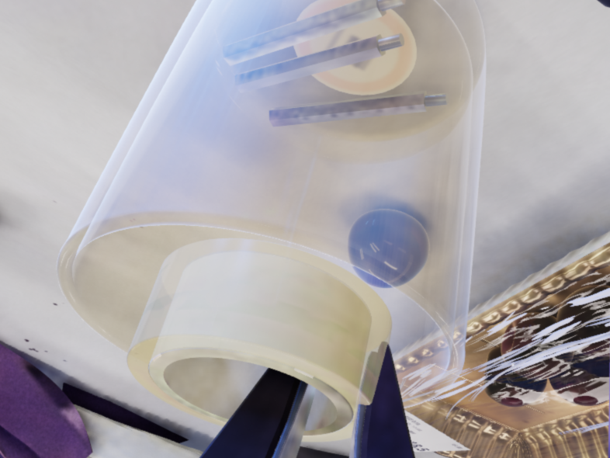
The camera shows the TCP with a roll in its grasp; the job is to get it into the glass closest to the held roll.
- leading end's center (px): [276, 305]
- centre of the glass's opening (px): [259, 336]
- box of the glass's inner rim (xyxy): [71, 223, 449, 411]
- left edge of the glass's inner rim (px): [72, 285]
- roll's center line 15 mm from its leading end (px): [253, 384]
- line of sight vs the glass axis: 66°
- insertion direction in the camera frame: [0.19, -0.83, 0.53]
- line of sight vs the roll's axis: 64°
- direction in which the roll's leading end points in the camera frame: [0.19, -0.83, 0.52]
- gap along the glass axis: 1.2 mm
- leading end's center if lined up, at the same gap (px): [258, 341]
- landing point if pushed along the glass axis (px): [277, 299]
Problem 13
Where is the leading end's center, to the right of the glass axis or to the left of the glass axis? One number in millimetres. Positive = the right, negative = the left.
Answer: 1.4
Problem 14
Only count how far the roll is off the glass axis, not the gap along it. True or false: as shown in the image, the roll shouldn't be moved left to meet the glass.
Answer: False
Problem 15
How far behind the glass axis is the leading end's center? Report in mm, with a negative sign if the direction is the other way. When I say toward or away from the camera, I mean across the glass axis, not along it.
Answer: -16.8
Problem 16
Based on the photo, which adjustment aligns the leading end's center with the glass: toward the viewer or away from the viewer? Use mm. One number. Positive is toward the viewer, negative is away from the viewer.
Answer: -16.8
